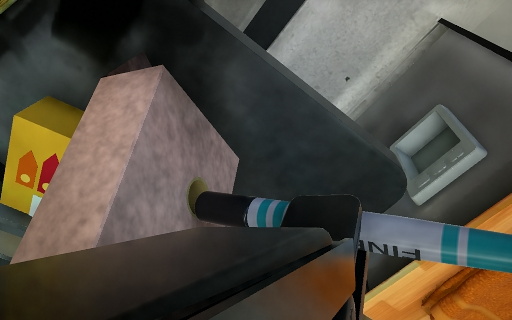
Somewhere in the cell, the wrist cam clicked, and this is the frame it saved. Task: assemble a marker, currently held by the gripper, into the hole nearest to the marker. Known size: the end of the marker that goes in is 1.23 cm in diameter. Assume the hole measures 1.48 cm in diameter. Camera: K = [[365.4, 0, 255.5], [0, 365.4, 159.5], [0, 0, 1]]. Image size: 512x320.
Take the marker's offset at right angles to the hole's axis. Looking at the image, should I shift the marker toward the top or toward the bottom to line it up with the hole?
Shift it toward the top of the image.
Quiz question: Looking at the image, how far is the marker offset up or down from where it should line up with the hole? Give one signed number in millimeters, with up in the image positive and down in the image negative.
-3.4 mm
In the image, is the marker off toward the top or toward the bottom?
Bottom
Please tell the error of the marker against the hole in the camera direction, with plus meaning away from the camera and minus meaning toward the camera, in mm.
-4.6 mm
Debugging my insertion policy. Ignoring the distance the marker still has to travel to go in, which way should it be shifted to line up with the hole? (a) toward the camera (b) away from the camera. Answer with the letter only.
b
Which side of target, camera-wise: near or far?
Near.
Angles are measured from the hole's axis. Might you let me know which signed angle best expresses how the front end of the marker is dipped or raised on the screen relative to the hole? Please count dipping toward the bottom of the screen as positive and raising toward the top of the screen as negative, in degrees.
-7°
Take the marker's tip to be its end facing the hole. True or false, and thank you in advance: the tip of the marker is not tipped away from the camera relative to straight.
False
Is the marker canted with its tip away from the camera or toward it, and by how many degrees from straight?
Tip away from the camera, 9°
